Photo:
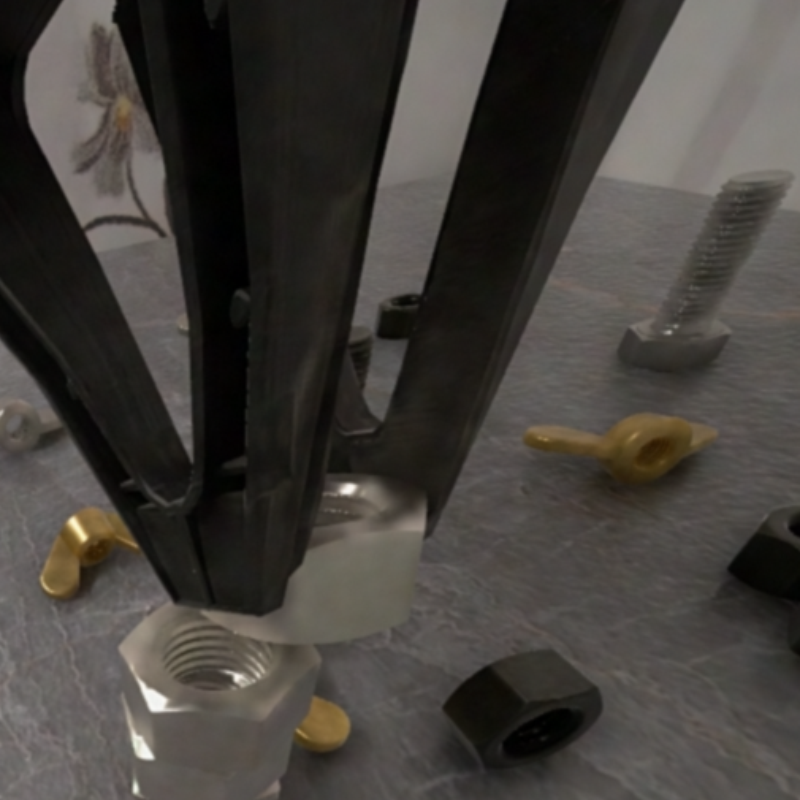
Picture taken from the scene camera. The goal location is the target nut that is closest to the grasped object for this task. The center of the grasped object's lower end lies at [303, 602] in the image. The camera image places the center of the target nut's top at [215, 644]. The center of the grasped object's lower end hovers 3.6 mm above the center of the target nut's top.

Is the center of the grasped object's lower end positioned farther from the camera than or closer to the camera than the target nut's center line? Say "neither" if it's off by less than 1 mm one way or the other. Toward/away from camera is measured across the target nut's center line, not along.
farther

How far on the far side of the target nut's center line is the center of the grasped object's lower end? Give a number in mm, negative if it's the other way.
5.3

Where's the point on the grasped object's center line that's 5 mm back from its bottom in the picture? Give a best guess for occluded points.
[305, 565]

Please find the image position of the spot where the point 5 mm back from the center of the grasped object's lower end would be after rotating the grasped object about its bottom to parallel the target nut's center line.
[309, 570]

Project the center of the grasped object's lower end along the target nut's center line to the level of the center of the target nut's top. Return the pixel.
[299, 623]

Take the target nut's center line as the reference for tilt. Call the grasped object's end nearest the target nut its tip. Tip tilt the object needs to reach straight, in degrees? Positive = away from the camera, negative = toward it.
+12°

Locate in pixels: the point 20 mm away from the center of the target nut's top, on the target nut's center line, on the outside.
[222, 509]

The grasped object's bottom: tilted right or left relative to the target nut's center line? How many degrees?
5 degrees right

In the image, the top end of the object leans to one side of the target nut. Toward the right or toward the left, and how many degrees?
Toward the left, 5°

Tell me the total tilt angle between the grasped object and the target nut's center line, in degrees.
13
